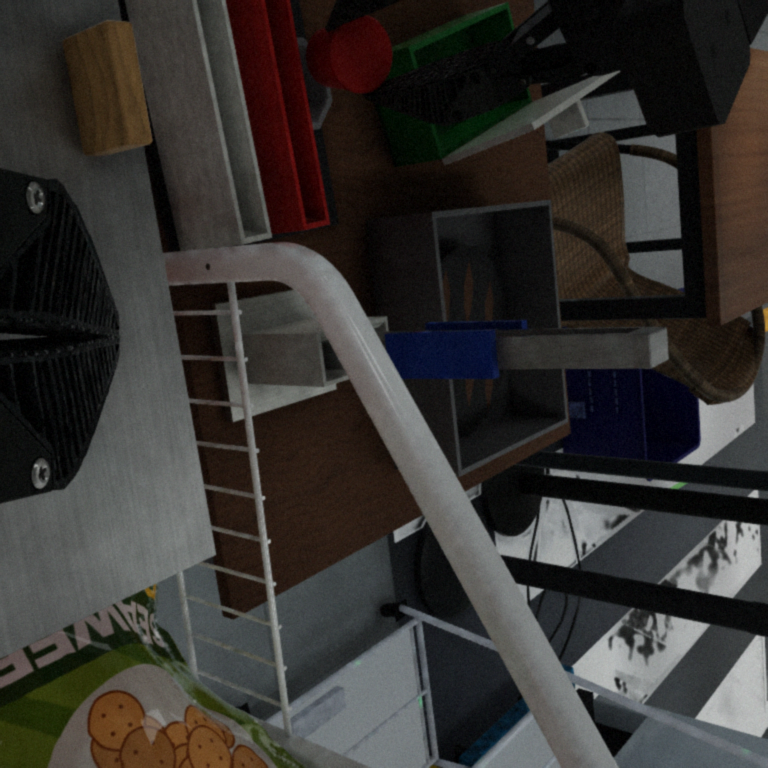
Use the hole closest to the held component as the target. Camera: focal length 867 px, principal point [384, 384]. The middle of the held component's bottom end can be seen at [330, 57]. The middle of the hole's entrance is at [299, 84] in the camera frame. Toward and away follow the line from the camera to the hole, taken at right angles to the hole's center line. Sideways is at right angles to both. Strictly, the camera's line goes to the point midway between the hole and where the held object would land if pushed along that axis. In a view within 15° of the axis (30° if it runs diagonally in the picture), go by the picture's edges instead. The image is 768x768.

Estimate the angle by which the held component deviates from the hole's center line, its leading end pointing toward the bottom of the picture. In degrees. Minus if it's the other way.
-5

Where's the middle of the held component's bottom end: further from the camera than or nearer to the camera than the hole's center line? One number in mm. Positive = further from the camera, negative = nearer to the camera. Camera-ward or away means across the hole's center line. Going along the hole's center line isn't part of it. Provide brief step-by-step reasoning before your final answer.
Leading end at [330, 57], hole at [299, 84]
Gap along the axis ≈ 37.7 mm
Pushed straight in, it lands at [284, 71]
Its miss has a component of 10.8 px nearer to the camera
Scale that way ≈ 1.15 px/mm
Offset = 10.8 / 1.15 = 9.4 mm
=> -9.4

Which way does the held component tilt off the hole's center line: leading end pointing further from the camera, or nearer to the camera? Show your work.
Leading end at [330, 57]
30 mm back along its center line: [359, 54]
If it were straight, that would be at [369, 45]
The difference has a component of 10.4 px nearer to the camera
At about 1.17 px/mm, that's 10.4 / 1.17 = 8.9 mm
Its rear end leans asin(8.9 / 30) = 17° that way, so its leading end points further from the camera
=> Further

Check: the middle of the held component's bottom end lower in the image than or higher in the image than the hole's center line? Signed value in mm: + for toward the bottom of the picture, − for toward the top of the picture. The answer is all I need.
-9.5
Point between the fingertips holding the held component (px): [345, 61]
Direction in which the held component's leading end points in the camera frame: [-0.57, -0.24, 0.79]
